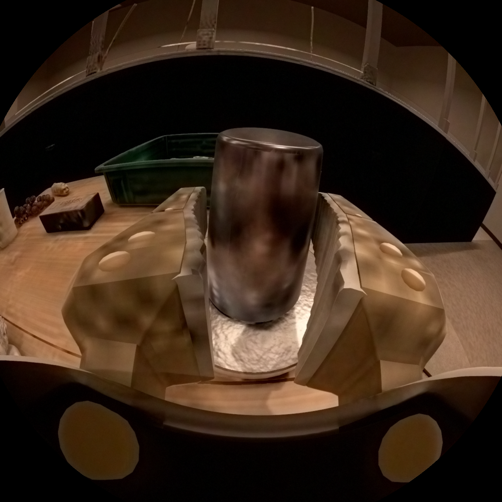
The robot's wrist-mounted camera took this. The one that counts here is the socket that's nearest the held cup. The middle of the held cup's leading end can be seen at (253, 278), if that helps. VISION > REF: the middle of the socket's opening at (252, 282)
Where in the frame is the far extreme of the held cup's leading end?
(257, 246)

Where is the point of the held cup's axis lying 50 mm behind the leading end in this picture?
(260, 226)

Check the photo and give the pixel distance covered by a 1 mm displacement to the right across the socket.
1.2

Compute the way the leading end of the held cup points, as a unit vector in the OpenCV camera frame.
[-0.07, 0.72, 0.69]

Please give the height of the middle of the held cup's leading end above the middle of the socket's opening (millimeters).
10.3 mm

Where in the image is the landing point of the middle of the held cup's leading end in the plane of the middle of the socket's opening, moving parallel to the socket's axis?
(252, 286)

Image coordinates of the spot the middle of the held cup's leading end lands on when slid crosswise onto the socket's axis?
(253, 274)

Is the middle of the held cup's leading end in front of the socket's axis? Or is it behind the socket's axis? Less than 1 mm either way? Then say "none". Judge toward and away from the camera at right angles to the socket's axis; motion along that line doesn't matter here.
in front

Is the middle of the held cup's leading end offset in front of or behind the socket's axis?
in front

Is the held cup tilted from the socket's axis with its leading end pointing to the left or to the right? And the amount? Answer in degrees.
0°

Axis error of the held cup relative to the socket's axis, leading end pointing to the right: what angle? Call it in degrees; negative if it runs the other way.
0

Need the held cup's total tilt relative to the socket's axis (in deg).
1°
